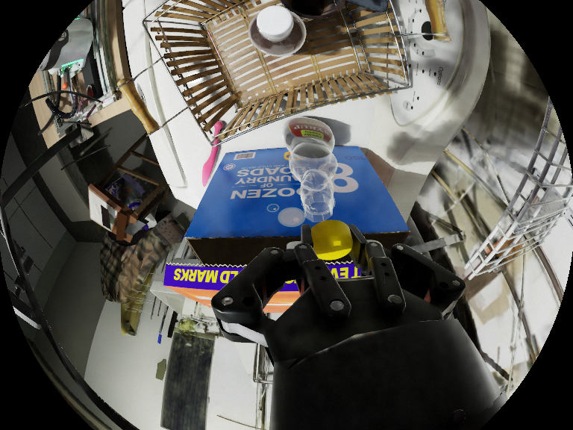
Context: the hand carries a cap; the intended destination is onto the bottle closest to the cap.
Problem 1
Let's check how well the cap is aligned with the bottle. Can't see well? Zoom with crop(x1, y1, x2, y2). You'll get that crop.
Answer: crop(260, 170, 380, 290)
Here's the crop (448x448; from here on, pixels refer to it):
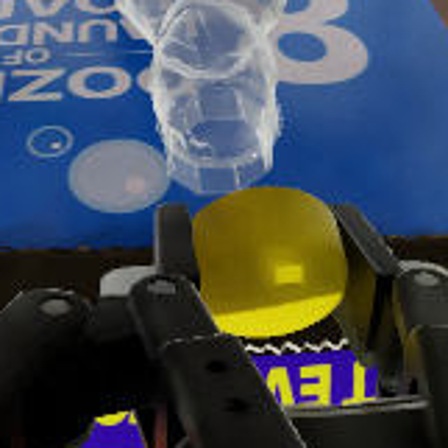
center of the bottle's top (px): (220,157)
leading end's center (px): (260,240)
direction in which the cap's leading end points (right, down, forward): [0.01, -0.68, 0.73]
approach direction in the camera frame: [0.02, -0.70, 0.72]
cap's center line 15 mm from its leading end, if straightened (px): (268,294)
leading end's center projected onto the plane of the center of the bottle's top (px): (241,130)
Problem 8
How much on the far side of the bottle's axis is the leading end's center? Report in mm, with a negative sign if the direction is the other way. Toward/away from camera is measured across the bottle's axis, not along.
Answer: -8.5
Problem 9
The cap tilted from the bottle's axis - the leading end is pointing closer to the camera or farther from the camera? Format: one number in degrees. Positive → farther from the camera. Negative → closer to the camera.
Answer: 1
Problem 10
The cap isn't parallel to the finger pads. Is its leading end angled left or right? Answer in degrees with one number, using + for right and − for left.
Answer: -1
